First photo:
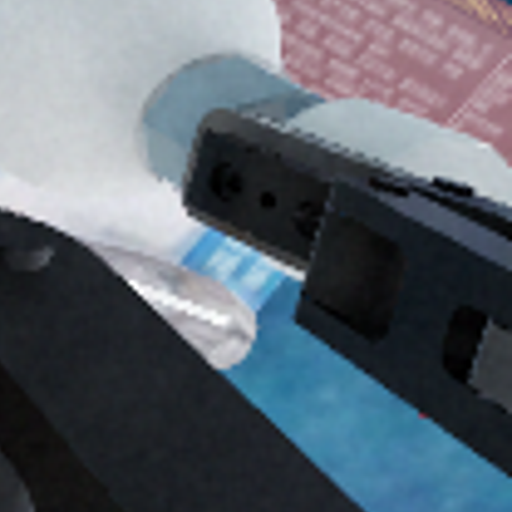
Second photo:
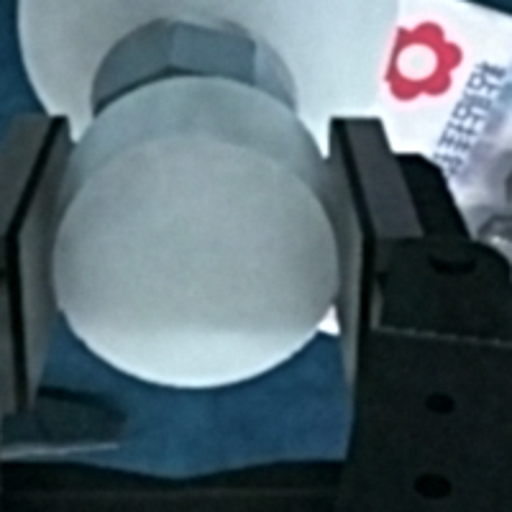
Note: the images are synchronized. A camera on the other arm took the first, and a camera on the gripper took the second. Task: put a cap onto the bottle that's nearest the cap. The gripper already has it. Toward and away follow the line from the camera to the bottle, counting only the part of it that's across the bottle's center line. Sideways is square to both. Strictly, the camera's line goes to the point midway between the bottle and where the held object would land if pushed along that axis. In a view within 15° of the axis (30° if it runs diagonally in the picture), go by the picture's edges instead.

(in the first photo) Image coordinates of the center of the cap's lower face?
(334, 190)
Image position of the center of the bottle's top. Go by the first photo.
(275, 160)
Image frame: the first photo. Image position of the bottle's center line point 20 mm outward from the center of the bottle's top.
(368, 217)
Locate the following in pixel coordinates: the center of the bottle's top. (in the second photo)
(186, 159)
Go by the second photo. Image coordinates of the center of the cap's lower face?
(197, 200)
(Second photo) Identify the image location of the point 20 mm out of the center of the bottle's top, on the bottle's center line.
(173, 245)
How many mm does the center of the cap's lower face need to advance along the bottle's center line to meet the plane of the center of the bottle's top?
10 mm
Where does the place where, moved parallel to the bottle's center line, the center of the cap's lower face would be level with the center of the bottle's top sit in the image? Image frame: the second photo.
(202, 158)
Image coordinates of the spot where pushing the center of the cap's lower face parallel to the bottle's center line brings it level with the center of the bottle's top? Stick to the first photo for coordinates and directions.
(287, 161)
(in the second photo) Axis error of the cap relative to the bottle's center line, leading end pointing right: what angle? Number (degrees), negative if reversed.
-3
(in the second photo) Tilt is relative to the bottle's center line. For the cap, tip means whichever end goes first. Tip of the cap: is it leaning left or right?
Left.
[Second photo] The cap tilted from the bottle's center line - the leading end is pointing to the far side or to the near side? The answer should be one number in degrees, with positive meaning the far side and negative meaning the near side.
7
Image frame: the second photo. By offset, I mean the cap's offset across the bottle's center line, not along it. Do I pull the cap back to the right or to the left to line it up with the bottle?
left
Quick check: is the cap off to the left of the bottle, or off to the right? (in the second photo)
It's off to the right.
